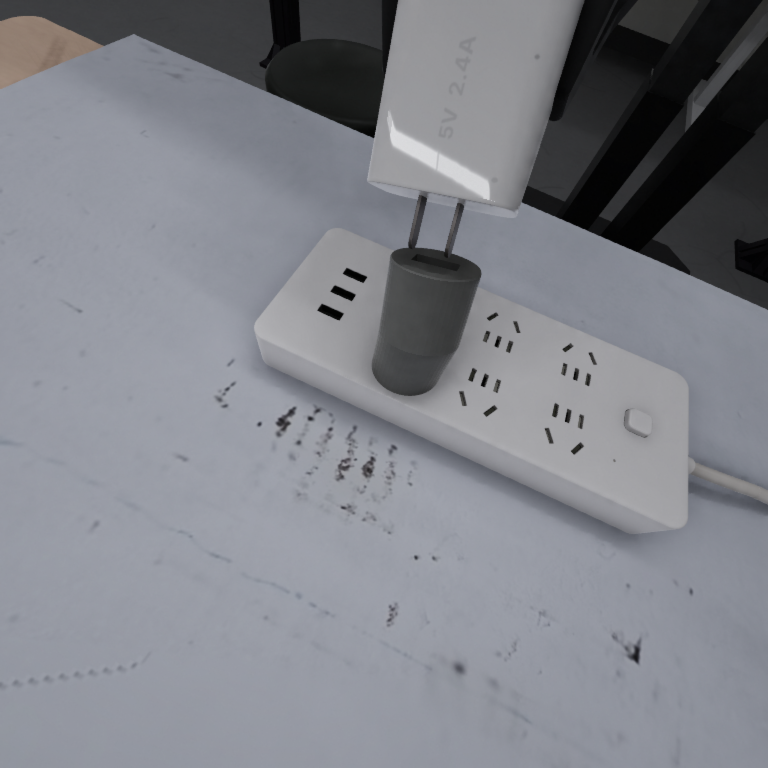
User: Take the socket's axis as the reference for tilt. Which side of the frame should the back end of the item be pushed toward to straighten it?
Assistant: Left
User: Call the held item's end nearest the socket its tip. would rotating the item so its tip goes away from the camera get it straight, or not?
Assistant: yes
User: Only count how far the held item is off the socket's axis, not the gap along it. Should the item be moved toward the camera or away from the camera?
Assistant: away from the camera
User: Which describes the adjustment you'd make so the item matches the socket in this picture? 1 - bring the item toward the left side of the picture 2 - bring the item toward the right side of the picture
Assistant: 2
